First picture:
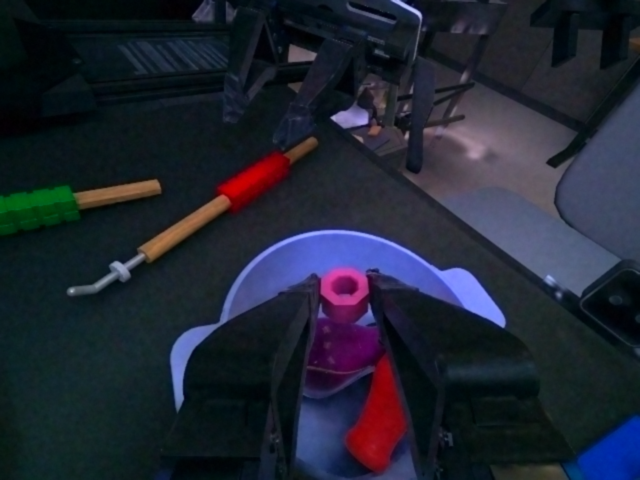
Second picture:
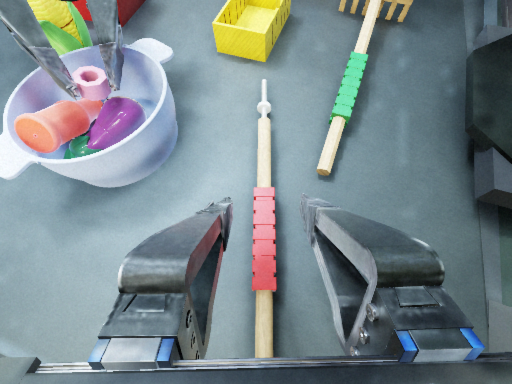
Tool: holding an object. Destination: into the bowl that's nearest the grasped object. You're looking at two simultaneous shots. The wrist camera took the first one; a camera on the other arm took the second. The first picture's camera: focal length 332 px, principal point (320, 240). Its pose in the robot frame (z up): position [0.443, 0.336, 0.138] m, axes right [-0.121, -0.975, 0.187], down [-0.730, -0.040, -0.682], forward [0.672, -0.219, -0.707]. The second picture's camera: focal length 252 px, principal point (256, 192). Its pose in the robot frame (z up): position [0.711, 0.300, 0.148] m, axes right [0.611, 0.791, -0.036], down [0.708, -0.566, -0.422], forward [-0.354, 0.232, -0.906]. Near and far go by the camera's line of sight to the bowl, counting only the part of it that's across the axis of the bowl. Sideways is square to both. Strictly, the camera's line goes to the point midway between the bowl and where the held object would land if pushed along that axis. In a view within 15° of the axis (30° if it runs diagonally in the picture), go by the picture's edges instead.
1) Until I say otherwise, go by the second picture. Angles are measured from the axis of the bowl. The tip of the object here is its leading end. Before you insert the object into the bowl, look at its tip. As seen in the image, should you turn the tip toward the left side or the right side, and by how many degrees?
The right side, 13 degrees

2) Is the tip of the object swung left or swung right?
It's swung left.

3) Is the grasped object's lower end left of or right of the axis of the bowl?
right

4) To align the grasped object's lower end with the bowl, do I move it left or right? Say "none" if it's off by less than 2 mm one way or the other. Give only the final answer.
left

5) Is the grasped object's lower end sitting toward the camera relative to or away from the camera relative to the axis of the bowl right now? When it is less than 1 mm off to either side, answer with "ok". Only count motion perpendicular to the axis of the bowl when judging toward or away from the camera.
toward

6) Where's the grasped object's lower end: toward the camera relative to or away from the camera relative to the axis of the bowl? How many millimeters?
toward, 7 mm

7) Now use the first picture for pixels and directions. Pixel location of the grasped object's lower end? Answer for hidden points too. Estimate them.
(344, 304)

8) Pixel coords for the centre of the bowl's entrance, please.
(359, 324)

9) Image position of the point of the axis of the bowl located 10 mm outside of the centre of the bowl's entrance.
(366, 313)

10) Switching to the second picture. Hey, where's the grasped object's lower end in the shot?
(95, 90)

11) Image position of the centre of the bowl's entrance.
(87, 96)

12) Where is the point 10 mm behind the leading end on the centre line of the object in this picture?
(90, 79)

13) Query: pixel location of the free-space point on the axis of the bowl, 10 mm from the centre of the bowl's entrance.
(79, 85)

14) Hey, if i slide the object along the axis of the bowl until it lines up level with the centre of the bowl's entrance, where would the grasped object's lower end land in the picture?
(100, 96)

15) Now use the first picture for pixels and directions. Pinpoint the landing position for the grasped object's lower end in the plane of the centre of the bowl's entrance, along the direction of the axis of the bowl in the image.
(341, 311)

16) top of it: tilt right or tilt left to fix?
right

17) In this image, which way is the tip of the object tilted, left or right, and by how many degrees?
Right, 15 degrees

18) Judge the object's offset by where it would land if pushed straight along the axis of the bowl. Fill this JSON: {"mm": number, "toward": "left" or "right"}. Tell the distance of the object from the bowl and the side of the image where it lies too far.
{"mm": 10, "toward": "left"}

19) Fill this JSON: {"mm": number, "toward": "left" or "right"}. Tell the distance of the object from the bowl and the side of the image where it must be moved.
{"mm": 10, "toward": "right"}
